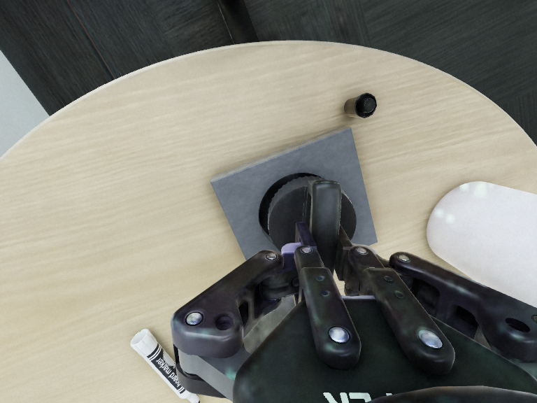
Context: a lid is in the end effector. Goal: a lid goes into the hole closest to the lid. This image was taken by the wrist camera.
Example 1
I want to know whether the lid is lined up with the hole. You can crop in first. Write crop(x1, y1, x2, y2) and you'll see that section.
crop(180, 130, 370, 320)
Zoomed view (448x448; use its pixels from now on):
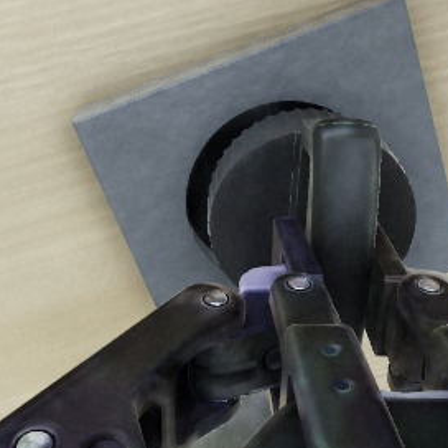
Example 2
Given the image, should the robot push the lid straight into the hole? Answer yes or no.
No. Swing the lid's back end 8 degrees to the right and 4 degrees toward the top of the picture, pivoting on its leading end. Move the lid 5.5 mm to the left and 1.6 mm toward the bottom of the picture. Then push it straight in.
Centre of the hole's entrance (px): [283, 198]
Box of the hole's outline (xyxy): [186, 101, 377, 286]
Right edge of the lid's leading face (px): [399, 200]
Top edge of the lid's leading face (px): [309, 106]
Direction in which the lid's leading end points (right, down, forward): [0.01, -0.38, 0.93]
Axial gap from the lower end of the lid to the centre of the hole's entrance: 6.4 mm
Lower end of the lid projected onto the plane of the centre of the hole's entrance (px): [298, 193]
